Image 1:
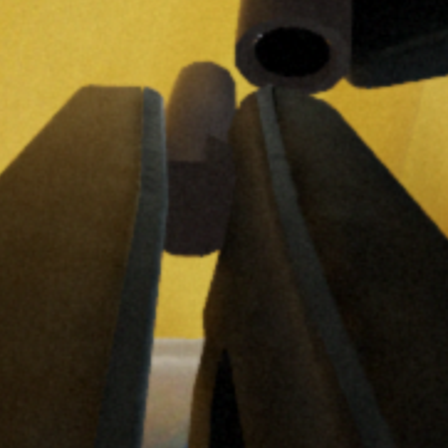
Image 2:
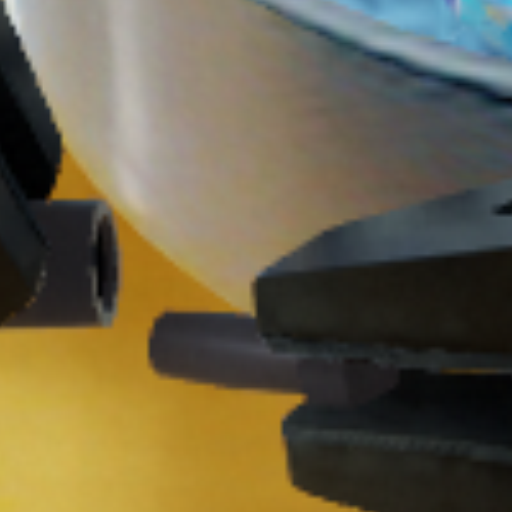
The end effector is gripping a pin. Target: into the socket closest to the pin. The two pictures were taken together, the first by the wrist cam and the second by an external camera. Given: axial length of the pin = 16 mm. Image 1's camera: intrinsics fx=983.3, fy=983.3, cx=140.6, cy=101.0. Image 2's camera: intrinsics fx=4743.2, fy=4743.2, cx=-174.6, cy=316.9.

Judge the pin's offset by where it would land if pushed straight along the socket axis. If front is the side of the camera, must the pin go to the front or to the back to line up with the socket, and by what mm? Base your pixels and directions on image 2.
To the front, 2.4 mm.

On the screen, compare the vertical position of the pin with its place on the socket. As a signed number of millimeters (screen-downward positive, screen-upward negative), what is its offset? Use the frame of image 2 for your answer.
+5.4 mm

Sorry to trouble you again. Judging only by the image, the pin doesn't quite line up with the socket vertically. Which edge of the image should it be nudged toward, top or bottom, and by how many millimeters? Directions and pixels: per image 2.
Top, 5.4 mm

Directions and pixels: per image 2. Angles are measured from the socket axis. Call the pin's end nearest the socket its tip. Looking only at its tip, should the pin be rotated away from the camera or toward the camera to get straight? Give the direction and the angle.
Toward the camera, 23°

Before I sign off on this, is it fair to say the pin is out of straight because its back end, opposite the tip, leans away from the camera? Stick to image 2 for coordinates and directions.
No

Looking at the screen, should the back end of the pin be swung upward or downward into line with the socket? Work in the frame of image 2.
upward

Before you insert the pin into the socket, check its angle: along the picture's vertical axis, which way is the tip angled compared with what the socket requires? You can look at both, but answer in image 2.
Up

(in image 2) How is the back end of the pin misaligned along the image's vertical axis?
Tilted down
